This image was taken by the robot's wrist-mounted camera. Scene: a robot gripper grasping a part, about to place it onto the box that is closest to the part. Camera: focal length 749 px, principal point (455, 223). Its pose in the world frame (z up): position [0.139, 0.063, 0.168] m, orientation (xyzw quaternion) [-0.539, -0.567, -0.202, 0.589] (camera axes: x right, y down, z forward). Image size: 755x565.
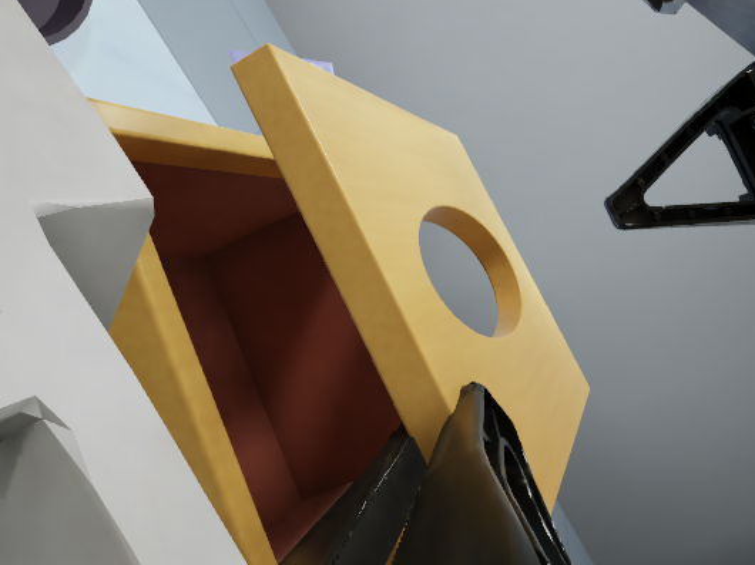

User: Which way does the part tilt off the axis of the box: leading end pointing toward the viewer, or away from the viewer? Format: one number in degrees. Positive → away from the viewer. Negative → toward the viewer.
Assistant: 0
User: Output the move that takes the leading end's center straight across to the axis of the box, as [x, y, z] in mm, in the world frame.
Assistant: [0.3, 0.1, 0.0]
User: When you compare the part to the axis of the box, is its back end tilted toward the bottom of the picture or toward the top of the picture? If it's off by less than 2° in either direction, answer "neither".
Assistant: up
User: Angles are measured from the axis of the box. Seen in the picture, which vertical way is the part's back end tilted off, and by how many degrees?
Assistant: Up, 4°
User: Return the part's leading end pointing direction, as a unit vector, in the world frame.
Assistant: [0.07, 0.02, -1.00]
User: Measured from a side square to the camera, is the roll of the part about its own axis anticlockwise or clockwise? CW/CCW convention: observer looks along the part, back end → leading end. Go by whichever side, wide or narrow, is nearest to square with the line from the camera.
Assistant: clockwise
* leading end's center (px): (451, 286)
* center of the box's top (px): (355, 329)
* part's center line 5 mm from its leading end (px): (467, 278)
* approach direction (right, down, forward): [-0.89, 0.41, 0.22]
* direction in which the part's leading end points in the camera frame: [-0.86, 0.47, 0.21]
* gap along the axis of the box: 30 mm
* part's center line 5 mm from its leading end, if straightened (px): (467, 279)
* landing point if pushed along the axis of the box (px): (355, 328)
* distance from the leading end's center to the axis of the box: 0 mm
